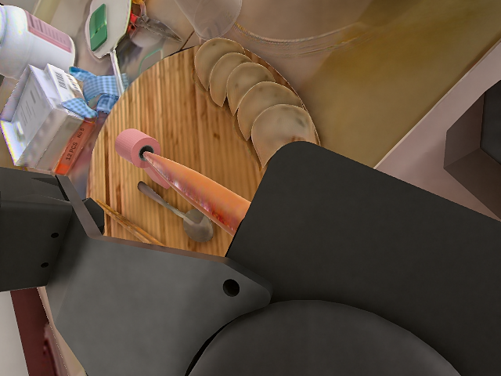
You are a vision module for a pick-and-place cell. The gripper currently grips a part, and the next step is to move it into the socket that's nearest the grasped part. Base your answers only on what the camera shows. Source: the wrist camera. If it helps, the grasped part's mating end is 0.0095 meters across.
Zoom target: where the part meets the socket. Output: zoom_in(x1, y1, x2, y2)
zoom_in(100, 100, 200, 200)
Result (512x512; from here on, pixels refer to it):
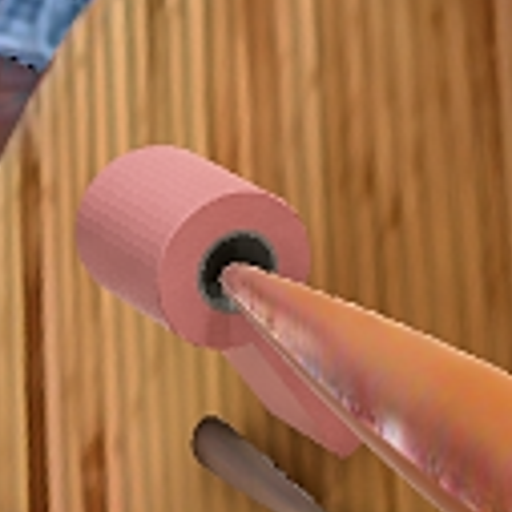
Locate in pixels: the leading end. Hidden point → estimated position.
[230, 275]
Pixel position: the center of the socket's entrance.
[238, 272]
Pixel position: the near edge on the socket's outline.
[209, 255]
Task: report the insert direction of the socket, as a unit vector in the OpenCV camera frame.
[-0.80, -0.41, 0.44]
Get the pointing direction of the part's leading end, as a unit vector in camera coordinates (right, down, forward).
[-0.73, -0.42, 0.54]
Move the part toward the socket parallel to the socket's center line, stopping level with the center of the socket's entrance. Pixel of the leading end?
[221, 269]
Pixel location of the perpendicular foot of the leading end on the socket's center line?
[248, 277]
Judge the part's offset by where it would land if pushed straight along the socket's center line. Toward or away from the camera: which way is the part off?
Toward the camera
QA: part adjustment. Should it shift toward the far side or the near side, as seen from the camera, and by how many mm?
Far side, 3.7 mm
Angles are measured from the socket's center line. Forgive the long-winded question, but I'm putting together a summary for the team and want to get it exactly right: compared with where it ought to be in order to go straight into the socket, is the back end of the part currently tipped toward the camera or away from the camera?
Toward
